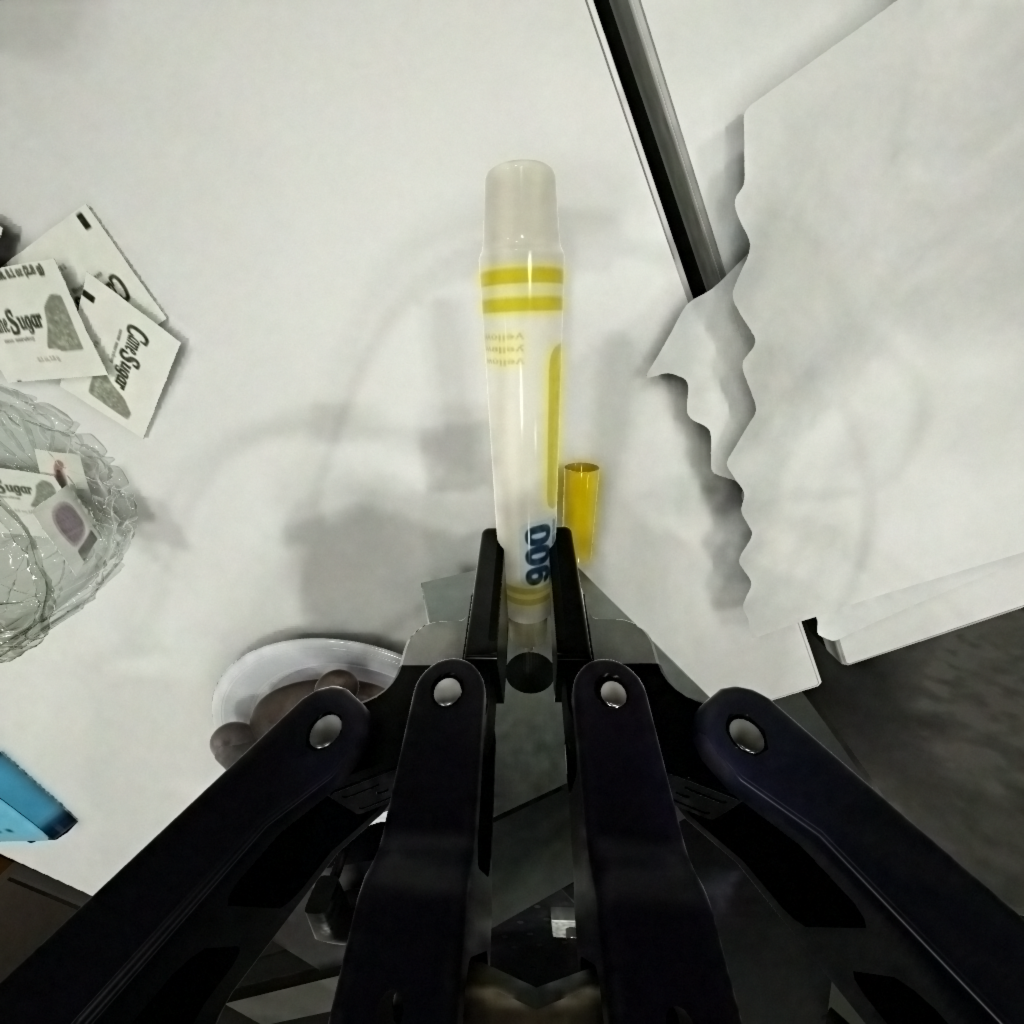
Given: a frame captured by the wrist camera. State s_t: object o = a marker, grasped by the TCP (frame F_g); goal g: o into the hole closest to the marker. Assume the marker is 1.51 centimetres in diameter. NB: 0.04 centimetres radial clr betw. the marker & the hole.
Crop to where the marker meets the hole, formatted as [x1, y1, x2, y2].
[380, 500, 680, 800]
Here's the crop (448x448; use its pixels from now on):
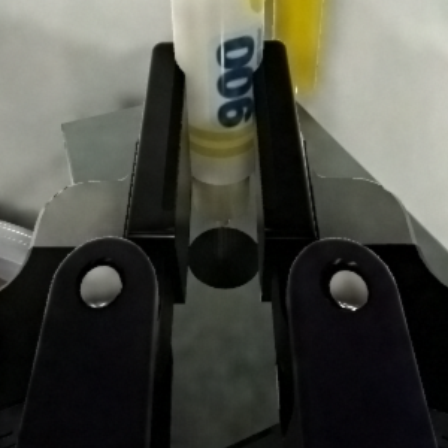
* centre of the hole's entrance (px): (224, 256)
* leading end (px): (221, 223)
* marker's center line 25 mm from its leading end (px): (220, 133)
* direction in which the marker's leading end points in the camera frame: [0.04, 0.88, 0.48]
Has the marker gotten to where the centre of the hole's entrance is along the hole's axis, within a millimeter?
no
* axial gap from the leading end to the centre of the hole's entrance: 7 mm
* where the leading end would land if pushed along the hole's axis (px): (222, 247)
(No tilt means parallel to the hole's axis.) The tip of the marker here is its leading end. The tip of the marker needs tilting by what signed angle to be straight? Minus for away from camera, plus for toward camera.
+5°
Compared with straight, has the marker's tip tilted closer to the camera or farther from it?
Farther from the camera.
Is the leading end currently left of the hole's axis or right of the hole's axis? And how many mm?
0 mm
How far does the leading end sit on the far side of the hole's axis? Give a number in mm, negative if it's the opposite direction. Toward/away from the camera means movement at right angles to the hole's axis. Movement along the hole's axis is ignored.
+2
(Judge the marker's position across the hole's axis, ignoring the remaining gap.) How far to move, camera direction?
2 mm toward the camera.
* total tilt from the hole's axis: 5 degrees
